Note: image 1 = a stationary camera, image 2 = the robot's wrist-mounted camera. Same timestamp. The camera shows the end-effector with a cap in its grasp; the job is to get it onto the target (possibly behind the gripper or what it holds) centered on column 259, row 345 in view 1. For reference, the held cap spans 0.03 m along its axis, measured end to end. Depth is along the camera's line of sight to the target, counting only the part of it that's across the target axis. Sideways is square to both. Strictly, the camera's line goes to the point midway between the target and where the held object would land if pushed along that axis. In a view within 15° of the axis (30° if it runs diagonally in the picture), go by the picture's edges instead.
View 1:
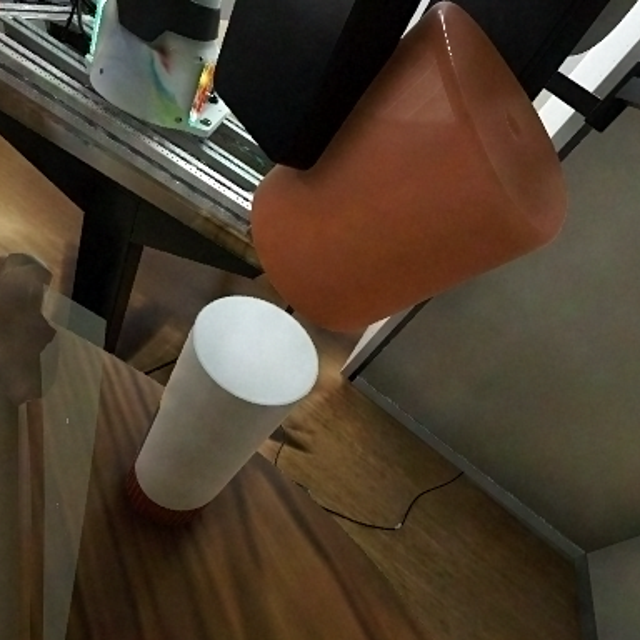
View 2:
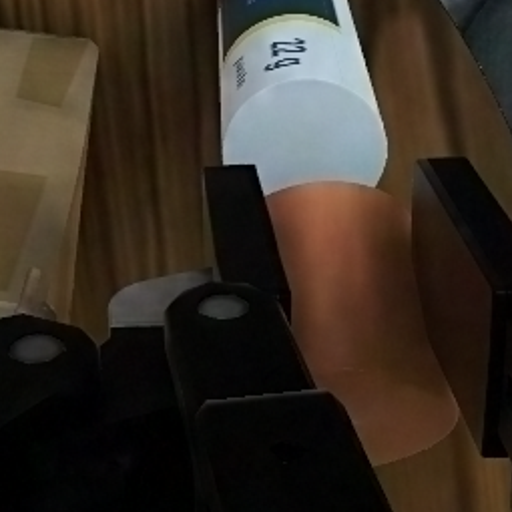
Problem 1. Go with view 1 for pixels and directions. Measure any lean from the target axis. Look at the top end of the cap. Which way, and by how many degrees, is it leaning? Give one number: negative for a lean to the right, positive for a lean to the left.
-19°
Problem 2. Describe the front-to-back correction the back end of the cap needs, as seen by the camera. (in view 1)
Leaning away from the camera
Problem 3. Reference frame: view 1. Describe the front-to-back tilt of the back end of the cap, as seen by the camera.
Leaning toward the camera
